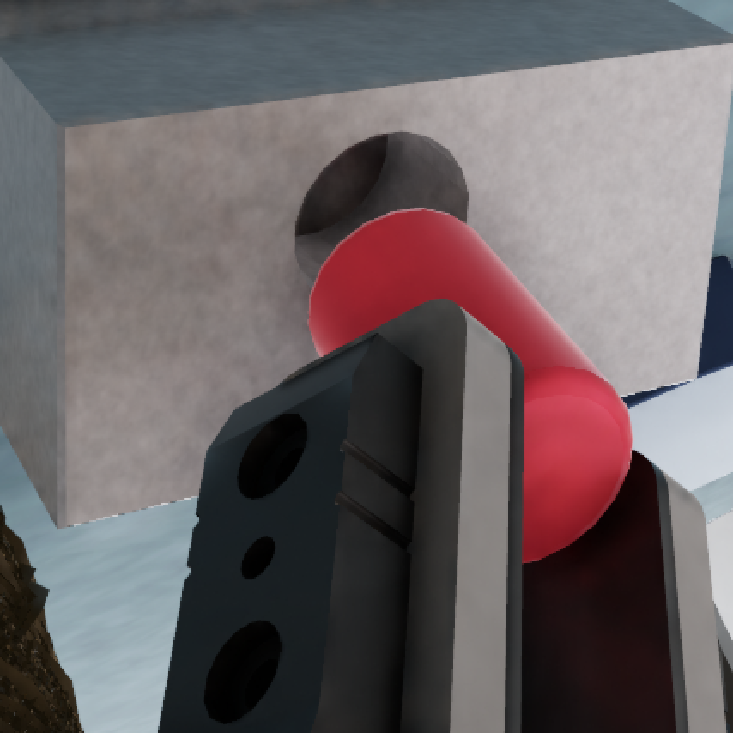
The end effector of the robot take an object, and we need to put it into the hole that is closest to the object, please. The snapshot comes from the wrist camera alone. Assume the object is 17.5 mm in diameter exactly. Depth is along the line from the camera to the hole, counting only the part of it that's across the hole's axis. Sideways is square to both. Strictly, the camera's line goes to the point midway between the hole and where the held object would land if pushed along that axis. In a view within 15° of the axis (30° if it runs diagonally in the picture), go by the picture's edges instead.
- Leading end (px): (396, 290)
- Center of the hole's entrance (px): (383, 222)
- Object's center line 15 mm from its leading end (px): (464, 379)
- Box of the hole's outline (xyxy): [294, 131, 468, 311]
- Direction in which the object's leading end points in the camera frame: [-0.41, -0.36, 0.84]
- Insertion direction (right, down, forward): [-0.48, -0.31, 0.82]

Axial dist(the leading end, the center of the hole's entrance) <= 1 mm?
No
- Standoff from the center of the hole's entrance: 9 mm
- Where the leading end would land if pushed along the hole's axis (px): (353, 249)

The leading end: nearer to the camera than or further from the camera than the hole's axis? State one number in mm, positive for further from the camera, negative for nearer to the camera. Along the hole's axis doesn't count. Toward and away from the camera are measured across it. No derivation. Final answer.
0

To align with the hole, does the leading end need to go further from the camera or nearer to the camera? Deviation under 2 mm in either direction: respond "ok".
ok

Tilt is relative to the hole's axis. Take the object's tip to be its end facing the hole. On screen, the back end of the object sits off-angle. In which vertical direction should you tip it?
Up

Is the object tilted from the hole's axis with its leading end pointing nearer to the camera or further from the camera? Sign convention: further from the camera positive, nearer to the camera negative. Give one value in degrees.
1
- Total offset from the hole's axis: 4 mm
